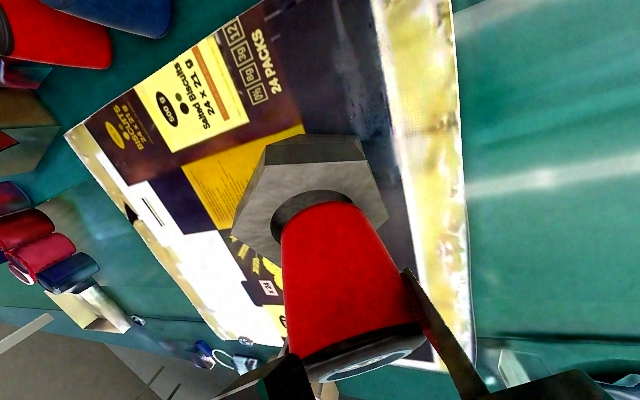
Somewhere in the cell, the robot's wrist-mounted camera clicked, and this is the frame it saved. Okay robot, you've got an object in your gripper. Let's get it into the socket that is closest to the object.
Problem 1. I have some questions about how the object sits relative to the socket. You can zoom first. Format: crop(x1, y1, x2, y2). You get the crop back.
crop(190, 100, 490, 400)
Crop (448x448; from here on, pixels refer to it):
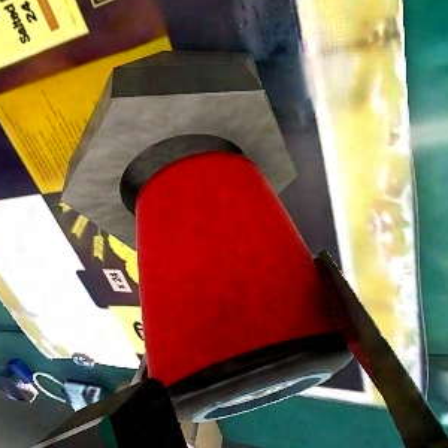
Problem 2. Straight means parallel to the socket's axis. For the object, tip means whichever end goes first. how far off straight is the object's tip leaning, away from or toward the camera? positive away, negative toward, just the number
-2°
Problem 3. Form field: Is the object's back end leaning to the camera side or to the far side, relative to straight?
The back end leans 2° to the far side.
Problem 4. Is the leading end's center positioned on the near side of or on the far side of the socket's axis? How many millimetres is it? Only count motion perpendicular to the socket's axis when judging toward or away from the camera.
far side, 1.1 mm
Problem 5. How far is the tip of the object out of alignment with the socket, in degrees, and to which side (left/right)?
2 degrees, left
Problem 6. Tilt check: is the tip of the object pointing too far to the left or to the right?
left
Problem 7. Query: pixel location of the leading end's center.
(201, 198)
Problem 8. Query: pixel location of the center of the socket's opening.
(187, 187)
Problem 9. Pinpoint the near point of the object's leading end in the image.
(191, 153)
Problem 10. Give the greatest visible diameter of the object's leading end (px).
131 px
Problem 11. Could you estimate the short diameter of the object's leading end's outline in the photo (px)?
80 px
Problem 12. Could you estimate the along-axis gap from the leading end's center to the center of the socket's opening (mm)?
10.0 mm
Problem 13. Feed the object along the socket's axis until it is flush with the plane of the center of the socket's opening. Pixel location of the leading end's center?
(198, 186)
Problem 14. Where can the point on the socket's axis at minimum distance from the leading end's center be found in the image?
(190, 200)
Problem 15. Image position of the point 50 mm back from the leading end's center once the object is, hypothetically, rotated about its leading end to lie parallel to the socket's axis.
(224, 285)
